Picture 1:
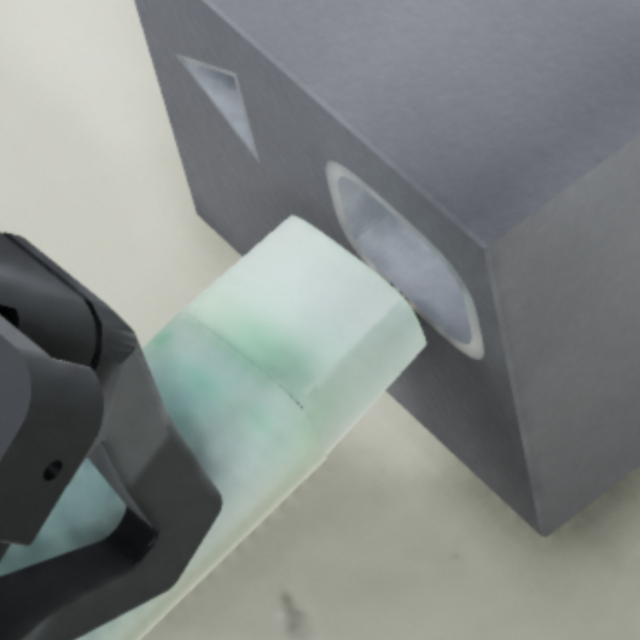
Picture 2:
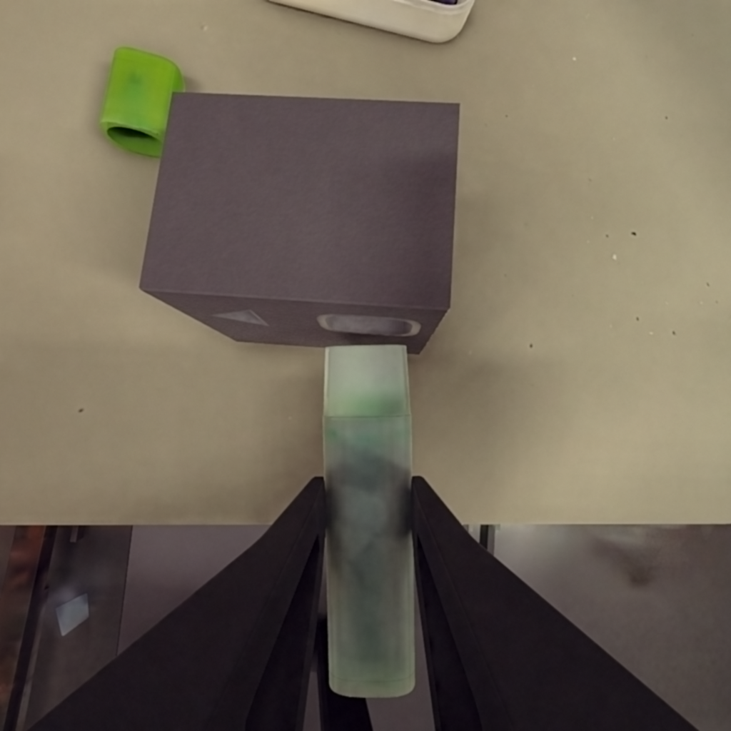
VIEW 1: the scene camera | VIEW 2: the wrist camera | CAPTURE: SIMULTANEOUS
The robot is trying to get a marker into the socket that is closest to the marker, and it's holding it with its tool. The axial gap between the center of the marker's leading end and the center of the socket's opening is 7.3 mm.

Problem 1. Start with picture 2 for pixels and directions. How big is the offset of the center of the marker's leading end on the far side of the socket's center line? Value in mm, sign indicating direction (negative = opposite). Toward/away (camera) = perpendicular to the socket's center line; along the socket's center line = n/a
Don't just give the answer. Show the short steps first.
Picture 2: leading end at (365, 347), socket at (368, 326)
Picture 1: leading end at (358, 280), socket at (404, 260)
Let g be the gap along the axis, d the offset away from picture 2's camera, and s the offset to the right in picture 2
s ≈ -0.4 mm
In picture 2 it looks 6.6 mm out along the axis: 0.97 g + 0.24 d = 6.6
In picture 1 it looks -1.5 mm across the axis (down is positive): 0.53 d + 0.85 s = -1.5
Solving: g = 7.3 mm, d = -2.2 mm
So: -2.2
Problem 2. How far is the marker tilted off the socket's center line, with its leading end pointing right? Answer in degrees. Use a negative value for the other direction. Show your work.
Leading end at (365, 347)
50 mm back along its center line: (369, 511)
If it were straight, that would be at (352, 517)
The difference has a component of 16.5 px right
At about 3.38 px/mm, that's 16.5 / 3.38 = 4.9 mm
Its back end leans asin(4.9 / 50) = 6° that way, so its leading end points left
So: -6
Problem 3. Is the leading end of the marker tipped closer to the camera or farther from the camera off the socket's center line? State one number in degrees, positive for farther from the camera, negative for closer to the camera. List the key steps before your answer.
If it were straight, the marker would be seen about 79° from end-on
It's seen about 85° from end-on
Its back end leans 85 - 79 = 6° farther from the camera, so its leading end points closer to the camera
So: -6
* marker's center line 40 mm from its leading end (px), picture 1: (146, 488)
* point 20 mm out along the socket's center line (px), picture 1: (288, 345)
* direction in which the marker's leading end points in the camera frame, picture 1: [0.69, -0.68, 0.23]
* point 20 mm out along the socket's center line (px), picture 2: (363, 389)
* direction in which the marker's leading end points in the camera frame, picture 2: [-0.02, -1.00, 0.03]
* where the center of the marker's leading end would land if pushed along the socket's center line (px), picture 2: (367, 324)
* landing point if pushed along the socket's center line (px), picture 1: (400, 249)
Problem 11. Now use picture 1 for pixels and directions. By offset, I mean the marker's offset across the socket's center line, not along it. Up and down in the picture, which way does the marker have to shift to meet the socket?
Down
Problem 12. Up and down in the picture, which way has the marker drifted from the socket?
Up
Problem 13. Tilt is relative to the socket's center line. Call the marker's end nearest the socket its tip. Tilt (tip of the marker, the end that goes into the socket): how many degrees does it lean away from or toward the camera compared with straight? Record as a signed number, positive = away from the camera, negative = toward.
-2°
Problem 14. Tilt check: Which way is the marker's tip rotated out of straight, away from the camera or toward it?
The tip is rotated 2° toward the camera.
